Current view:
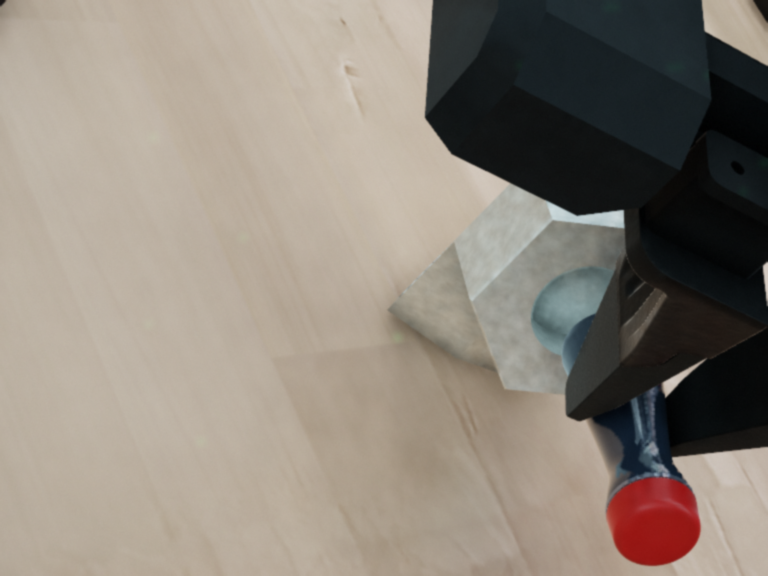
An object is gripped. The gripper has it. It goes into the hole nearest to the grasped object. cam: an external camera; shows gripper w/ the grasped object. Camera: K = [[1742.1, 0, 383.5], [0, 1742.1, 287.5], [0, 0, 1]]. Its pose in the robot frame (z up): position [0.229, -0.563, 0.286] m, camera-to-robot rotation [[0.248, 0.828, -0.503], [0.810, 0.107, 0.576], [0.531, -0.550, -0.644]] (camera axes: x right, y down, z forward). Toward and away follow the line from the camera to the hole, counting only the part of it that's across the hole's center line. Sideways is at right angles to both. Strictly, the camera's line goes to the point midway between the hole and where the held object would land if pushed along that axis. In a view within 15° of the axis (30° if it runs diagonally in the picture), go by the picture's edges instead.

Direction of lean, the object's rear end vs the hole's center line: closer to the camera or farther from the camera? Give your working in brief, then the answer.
Leading end at (608, 347)
50 mm back along its center line: (646, 493)
If it were straight, that would be at (660, 483)
The difference has a component of 6.3 px farther from the camera
At about 3.66 px/mm, that's 6.3 / 3.66 = 1.7 mm
Its rear end leans asin(1.7 / 50) = 2° that way, so its leading end points closer to the camera
=> farther
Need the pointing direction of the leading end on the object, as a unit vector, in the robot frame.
[-0.90, 0.36, -0.23]
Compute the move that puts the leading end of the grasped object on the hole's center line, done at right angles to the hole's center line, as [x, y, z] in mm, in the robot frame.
[-3.4, -6.6, 2.5]
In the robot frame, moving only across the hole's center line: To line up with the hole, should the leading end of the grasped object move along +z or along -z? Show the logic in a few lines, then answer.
Move right ≈ -2.4 mm, along [0.00, 0.66, 0.75]
Move farther from the camera ≈ -7.4 mm, along [0.46, 0.67, -0.58]
z: -2.4 × 0.75 + -7.4 × -0.58 = 2.5 mm
=> +z
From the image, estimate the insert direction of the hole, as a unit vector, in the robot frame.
[-0.89, 0.34, -0.30]
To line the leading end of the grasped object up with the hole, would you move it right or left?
left
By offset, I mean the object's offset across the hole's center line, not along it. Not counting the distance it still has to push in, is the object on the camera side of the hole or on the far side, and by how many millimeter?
On the far side, 7.4 mm.
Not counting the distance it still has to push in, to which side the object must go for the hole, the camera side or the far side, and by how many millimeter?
To the camera side, 7.4 mm.
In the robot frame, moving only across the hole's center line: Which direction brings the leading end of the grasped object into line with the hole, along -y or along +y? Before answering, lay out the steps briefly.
Move right ≈ -2.4 mm, along [0.00, 0.66, 0.75]
Move farther from the camera ≈ -7.4 mm, along [0.46, 0.67, -0.58]
y: -2.4 × 0.66 + -7.4 × 0.67 = -6.5 mm
=> -y
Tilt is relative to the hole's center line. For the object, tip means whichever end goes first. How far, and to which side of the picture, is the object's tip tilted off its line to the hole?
4° to the right
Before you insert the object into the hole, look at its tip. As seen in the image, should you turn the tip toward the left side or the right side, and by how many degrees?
The left side, 4 degrees
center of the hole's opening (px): (584, 312)
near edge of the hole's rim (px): (568, 270)
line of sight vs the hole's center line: 35°
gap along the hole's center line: 5.8 mm
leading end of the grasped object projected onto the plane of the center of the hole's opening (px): (603, 333)
